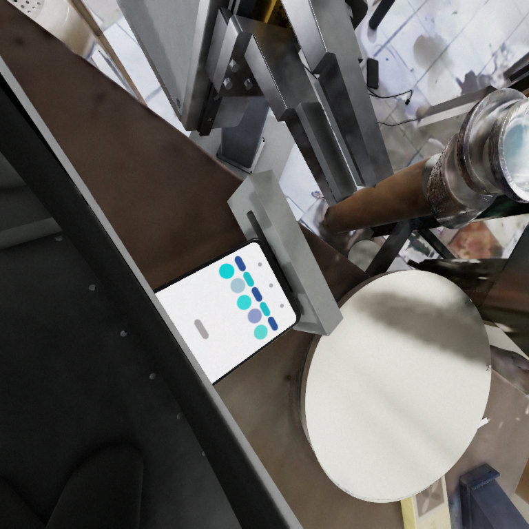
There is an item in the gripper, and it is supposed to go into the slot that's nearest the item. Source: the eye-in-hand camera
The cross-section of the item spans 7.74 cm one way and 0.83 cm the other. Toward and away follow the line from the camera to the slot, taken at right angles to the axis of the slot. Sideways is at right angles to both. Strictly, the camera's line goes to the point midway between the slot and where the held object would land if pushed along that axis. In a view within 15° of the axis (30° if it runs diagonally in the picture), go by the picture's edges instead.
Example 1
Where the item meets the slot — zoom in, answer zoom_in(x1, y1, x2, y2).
zoom_in(170, 210, 410, 450)
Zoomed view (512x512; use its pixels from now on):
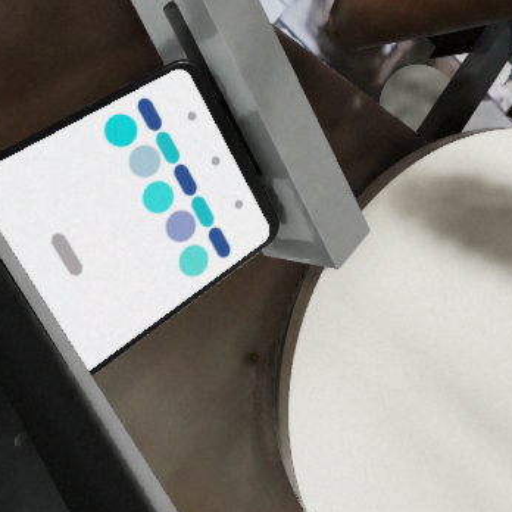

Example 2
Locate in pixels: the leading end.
(238, 143)

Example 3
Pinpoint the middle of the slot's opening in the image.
(215, 96)

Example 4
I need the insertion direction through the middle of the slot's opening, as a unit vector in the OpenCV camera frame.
[0.72, -0.44, 0.54]

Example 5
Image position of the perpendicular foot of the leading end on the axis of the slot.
(208, 100)

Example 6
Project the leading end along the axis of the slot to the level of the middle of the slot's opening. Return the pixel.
(245, 139)

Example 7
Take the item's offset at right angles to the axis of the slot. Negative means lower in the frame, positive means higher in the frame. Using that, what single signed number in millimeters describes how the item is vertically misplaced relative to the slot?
-20.2 mm

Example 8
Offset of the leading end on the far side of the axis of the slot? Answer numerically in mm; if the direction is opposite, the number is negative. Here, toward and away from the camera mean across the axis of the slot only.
-0.9

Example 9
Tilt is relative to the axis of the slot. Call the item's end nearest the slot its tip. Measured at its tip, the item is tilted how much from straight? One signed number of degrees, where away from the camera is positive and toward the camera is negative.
-15°

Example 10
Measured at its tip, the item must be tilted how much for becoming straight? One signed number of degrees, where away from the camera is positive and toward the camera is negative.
+15°

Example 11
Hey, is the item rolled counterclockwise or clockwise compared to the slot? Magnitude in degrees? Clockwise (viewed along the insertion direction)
Clockwise, 1°
